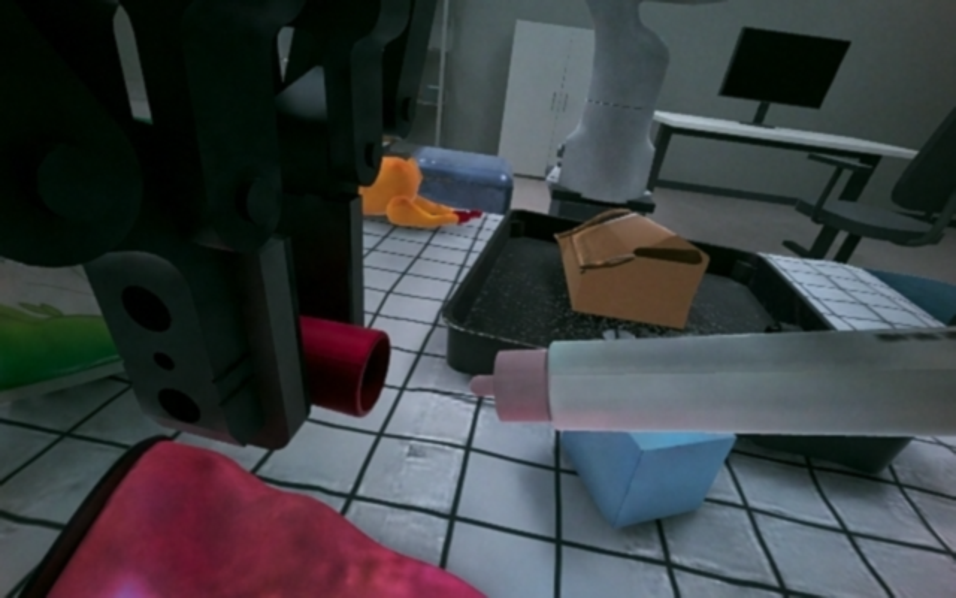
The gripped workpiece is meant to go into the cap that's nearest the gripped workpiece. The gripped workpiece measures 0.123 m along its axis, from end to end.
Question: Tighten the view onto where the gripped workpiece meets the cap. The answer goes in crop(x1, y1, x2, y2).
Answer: crop(270, 48, 820, 598)
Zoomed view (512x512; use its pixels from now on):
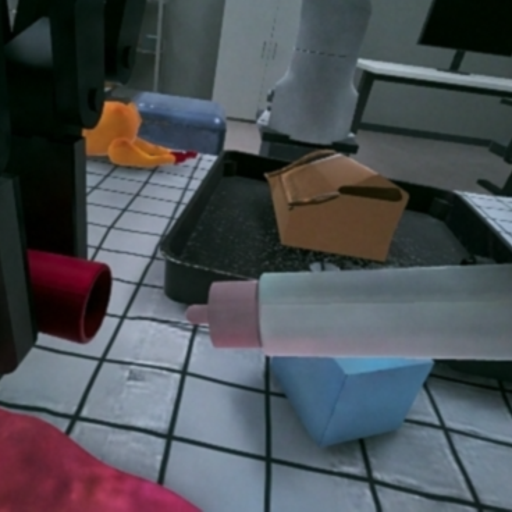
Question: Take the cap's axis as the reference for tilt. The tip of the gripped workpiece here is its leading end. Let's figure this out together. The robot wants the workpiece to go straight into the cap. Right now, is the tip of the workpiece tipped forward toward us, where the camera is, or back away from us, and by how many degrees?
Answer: Back away from us, 12.7 degrees.
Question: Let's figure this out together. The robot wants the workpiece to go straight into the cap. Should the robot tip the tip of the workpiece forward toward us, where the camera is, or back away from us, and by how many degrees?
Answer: Forward toward us, 12.7 degrees.
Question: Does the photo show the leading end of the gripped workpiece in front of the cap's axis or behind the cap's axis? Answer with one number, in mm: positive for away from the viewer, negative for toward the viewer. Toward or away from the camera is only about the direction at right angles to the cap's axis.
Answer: 0.5
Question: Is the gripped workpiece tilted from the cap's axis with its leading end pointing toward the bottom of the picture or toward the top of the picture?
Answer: down
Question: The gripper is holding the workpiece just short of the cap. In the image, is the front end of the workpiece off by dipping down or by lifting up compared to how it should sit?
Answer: down
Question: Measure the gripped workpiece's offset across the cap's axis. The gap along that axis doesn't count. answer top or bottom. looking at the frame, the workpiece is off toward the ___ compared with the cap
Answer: top
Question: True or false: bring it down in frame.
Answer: True
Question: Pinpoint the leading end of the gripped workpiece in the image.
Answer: (185, 314)
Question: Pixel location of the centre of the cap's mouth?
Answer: (98, 303)
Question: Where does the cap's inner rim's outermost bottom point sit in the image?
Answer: (88, 338)
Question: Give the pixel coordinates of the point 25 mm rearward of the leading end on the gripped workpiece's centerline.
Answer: (317, 313)
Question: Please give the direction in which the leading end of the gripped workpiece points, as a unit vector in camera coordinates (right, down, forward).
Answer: [-0.96, 0.07, 0.27]
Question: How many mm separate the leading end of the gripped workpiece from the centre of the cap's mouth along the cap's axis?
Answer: 17.7 mm
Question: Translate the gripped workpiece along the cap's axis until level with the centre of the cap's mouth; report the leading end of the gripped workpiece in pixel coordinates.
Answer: (101, 295)
